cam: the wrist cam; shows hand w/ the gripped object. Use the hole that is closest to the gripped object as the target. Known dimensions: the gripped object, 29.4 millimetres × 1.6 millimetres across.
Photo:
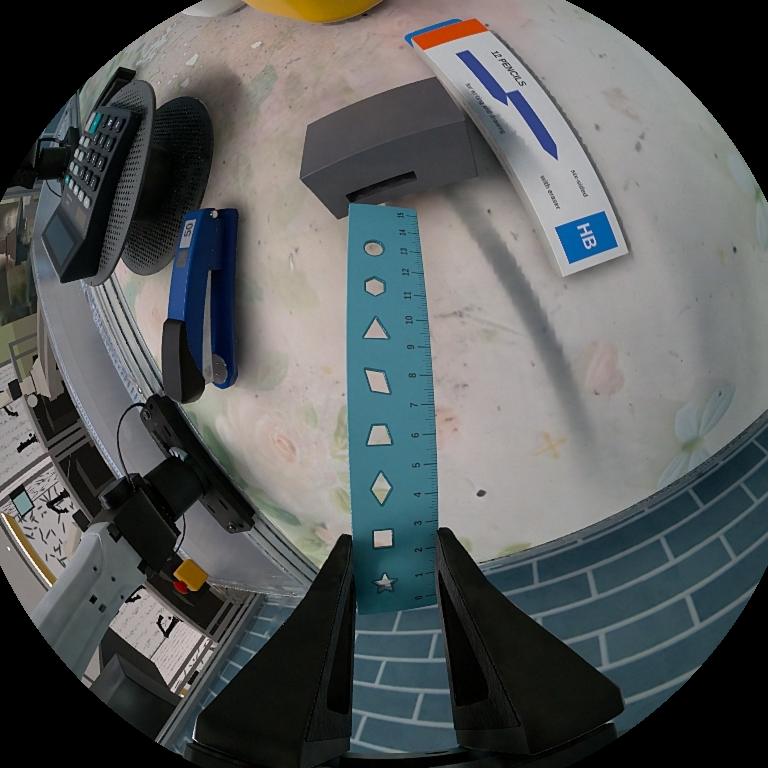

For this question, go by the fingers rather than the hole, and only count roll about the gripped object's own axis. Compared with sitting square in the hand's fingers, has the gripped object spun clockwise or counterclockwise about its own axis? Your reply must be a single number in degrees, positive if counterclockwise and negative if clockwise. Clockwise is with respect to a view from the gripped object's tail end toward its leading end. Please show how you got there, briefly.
Across its leading end, its midline runs from [349, 204] to [415, 210]
Square in the fingers, that would run from [349, 208] to [416, 206]
So it's rolled about 10° clockwise
=> -10
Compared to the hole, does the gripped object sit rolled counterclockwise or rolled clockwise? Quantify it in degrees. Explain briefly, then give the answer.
Across its leading end, its midline runs from [349, 204] to [415, 210]
Matched to the hole, that would run from [352, 216] to [415, 197]
So it's rolled about 32° clockwise
=> Clockwise, 32 deg
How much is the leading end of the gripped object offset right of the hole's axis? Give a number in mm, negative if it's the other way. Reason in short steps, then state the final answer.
Leading end at [383, 206], hole at [380, 186]
Gap along the axis ≈ 14.2 mm
Pushed straight in, it lands at [380, 186]
Its miss has a component of 0.6 px left
Scale that way ≈ 2.18 px/mm
Offset = 0.6 / 2.18 = 0.3 mm
=> -0.3
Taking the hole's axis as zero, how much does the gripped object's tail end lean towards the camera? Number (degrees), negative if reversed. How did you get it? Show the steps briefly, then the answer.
If it were straight, the gripped object would be seen about 45° from end-on
It's seen about 45° from end-on
Its tail end leans 45 - 45 = 0°
=> 0
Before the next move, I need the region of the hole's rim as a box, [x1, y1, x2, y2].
[344, 170, 417, 203]
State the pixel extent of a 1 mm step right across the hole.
2.2
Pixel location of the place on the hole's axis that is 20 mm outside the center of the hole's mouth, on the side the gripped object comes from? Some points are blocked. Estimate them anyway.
[385, 215]
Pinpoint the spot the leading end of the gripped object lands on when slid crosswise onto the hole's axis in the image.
[383, 206]
